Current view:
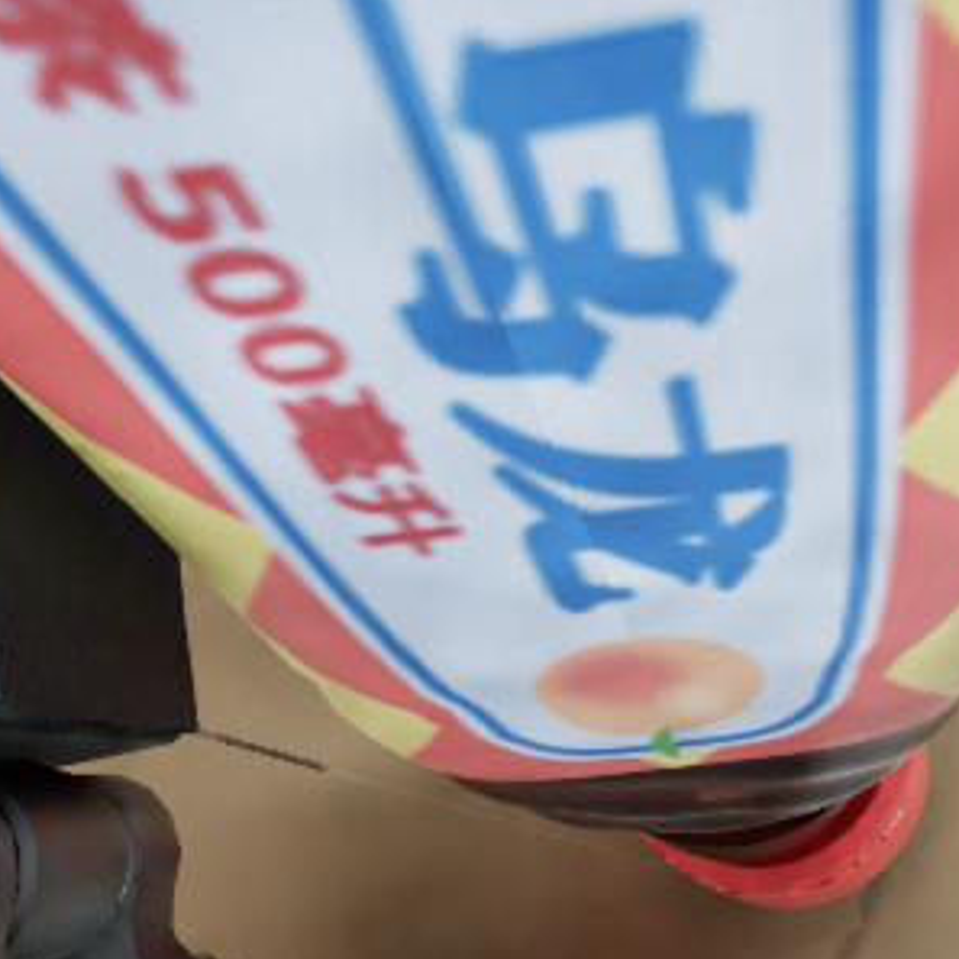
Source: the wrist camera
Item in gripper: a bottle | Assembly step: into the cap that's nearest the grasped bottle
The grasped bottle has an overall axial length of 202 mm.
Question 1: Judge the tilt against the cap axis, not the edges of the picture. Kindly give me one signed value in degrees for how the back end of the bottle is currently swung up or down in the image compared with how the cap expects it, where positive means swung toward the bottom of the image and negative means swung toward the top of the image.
-3.1°
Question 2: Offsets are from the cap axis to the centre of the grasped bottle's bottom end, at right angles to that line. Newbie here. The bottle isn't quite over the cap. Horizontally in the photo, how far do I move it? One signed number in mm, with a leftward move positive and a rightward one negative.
-2.1 mm
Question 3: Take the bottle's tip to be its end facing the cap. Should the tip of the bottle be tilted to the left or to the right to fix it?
The tip should be tilted to the right.
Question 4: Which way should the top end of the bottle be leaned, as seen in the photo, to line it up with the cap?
Left
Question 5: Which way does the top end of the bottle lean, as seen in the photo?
Right
